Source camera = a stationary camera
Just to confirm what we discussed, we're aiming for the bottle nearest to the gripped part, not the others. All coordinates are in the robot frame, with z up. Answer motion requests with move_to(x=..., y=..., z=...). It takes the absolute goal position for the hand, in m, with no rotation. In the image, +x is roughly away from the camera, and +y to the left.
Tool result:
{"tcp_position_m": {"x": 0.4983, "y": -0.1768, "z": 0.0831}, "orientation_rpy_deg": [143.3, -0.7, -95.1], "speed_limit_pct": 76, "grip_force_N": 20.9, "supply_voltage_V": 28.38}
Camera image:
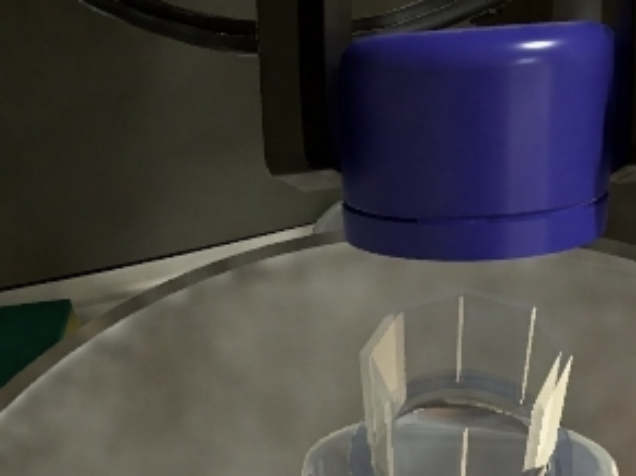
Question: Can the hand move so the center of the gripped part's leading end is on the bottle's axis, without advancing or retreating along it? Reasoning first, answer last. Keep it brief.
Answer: Now at {"x": 0.4983, "y": -0.1768, "z": 0.0831}
Move by {"x": -0.0108, "y": 0.0013, "z": 0.0000}
x: 0.4983 - 0.0108 = 0.4875
y: -0.1768 + 0.0013 = -0.1755
z: 0.0831 + 0.0000 = 0.0831
Answer: move_to(x=0.4875, y=-0.1755, z=0.0831)
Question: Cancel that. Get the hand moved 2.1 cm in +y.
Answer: move_to(x=0.4983, y=-0.1558, z=0.0831)
